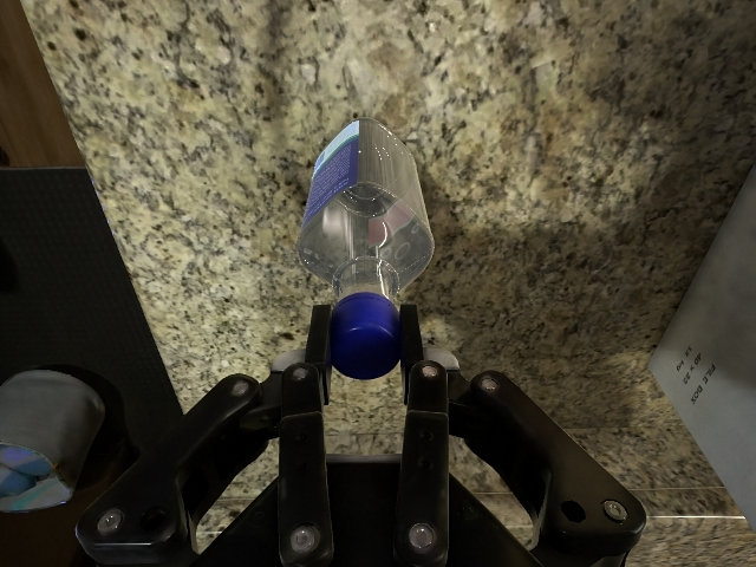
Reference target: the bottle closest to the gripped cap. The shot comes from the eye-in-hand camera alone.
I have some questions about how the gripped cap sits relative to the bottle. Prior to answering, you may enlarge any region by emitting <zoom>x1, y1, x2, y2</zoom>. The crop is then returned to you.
<zoom>300, 240, 430, 370</zoom>
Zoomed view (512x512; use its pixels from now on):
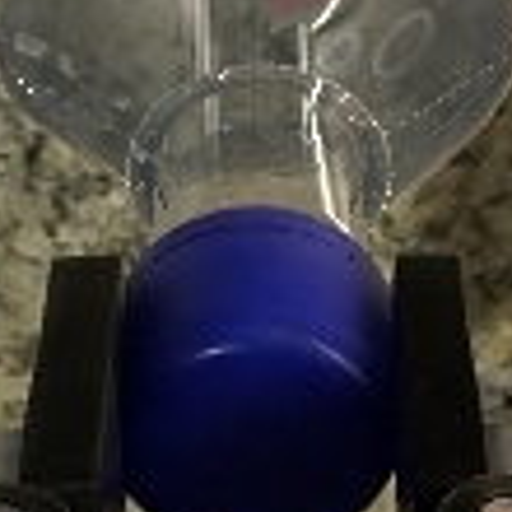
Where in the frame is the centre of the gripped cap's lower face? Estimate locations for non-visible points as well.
(255, 322)
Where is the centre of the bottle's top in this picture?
(259, 284)
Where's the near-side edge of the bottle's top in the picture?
(259, 195)
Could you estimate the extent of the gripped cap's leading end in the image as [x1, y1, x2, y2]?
[115, 205, 394, 431]
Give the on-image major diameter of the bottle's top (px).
222 px
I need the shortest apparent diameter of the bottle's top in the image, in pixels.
169 px
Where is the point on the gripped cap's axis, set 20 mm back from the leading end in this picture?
(254, 440)
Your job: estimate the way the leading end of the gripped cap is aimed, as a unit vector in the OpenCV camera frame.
[-0.02, -0.52, 0.85]
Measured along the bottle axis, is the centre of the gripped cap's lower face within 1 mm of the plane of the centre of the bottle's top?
no
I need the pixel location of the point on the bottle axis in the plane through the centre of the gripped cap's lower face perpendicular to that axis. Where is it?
(259, 336)
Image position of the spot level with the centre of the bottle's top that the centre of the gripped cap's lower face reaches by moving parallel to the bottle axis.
(255, 271)
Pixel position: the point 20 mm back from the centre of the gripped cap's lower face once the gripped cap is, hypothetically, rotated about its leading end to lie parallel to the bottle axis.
(255, 453)
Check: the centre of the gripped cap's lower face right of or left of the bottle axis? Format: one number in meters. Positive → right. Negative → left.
0.000
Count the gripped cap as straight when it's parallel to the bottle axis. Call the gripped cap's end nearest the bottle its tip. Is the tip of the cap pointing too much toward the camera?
No
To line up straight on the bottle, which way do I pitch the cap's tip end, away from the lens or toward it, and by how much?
Toward the lens, 5°
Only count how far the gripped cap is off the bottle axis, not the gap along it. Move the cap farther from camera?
Yes
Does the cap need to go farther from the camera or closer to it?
Farther from the camera, by 2 mm.
